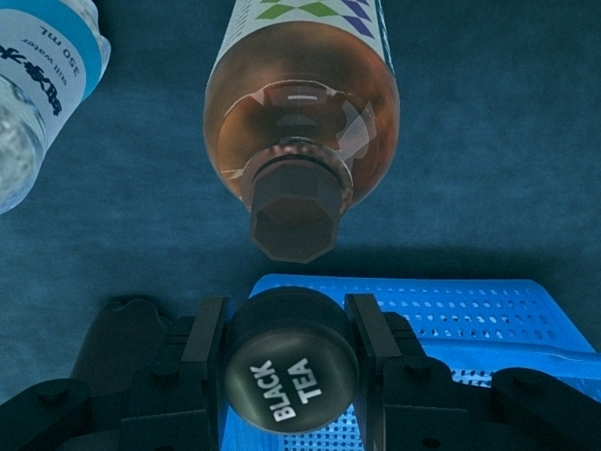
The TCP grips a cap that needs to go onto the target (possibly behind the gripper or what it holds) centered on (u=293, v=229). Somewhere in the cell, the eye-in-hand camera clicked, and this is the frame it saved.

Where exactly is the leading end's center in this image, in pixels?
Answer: [289, 341]

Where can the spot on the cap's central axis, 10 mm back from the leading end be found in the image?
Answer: [290, 367]

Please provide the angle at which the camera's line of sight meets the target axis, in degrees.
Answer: 40°

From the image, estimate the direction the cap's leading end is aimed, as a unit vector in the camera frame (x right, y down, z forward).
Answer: [-0.04, -0.40, 0.91]

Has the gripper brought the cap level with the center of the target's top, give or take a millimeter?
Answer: no

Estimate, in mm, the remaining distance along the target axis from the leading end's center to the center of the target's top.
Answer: 30 mm

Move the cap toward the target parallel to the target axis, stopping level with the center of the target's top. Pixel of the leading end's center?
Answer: [295, 256]

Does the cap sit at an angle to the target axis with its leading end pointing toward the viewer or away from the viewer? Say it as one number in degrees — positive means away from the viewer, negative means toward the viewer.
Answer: 16

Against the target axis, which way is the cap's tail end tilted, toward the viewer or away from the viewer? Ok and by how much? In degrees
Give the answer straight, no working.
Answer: toward, 16°

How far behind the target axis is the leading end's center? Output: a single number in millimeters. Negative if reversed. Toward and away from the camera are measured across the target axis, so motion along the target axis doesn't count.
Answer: 9

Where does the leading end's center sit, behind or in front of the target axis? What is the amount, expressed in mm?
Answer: behind, 9 mm
